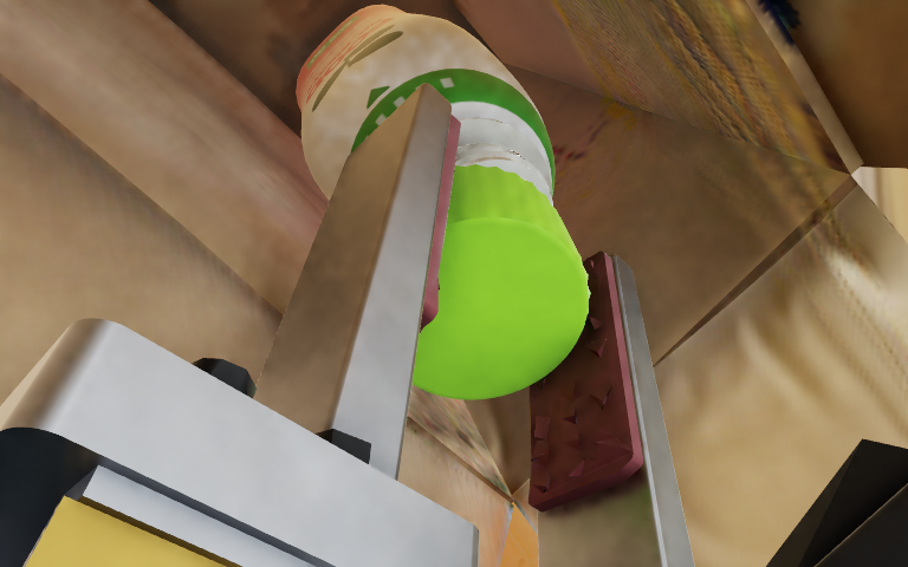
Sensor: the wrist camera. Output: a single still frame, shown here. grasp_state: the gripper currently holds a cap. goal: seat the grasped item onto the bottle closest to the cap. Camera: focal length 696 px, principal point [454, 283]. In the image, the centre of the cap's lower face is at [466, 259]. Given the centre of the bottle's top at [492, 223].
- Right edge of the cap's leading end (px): [565, 256]
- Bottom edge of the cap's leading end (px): [464, 342]
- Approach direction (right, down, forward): [-0.22, -0.39, 0.89]
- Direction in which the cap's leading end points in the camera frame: [-0.12, -0.51, 0.85]
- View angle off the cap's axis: 29.8°
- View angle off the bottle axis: 24.4°
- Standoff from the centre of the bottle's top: 23.3 mm
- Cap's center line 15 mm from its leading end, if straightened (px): [492, 299]
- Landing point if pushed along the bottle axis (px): [437, 214]
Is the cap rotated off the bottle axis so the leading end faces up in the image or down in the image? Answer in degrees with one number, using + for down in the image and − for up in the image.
-7.1
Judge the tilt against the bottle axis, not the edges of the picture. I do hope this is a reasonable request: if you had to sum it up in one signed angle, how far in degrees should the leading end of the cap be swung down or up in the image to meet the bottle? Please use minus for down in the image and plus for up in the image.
-7.1°
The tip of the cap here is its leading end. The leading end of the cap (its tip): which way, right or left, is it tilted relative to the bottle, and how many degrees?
Right, 5.6°
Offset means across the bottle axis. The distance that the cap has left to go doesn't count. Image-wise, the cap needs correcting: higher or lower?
Lower
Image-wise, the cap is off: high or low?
High
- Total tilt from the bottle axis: 9.1°
